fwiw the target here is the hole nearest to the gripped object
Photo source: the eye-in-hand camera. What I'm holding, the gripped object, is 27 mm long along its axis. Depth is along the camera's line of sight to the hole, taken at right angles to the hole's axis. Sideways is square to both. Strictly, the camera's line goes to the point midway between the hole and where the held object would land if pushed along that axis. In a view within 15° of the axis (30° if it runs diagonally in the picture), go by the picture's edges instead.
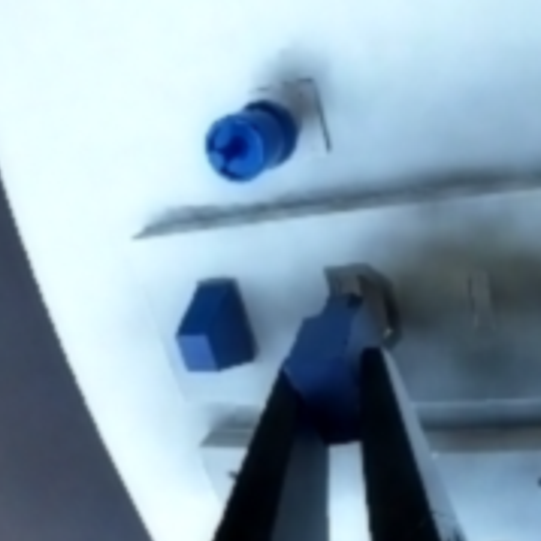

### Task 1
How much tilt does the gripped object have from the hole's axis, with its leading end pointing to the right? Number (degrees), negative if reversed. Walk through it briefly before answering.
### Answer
Leading end at (356, 324)
20 mm back along its center line: (340, 381)
If it were straight, that would be at (325, 371)
The difference has a component of 17.6 px to the right
At about 5.11 px/mm, that's 17.6 / 5.11 = 3.4 mm
Its rear end leans asin(3.4 / 20) = 10° that way, so its leading end points to the left
Answer: -10

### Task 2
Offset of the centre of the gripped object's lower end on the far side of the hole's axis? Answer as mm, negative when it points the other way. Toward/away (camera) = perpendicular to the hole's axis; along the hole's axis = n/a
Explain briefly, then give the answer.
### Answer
Leading end at (356, 324), hole at (365, 311)
Gap along the axis ≈ 6.7 mm
Pushed straight in, it lands at (365, 310)
Its miss has a component of 1.2 px nearer to the camera
Scale that way ≈ 3.68 px/mm
Offset = 1.2 / 3.68 = 0.3 mm
Answer: -0.3
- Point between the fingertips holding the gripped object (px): (335, 357)
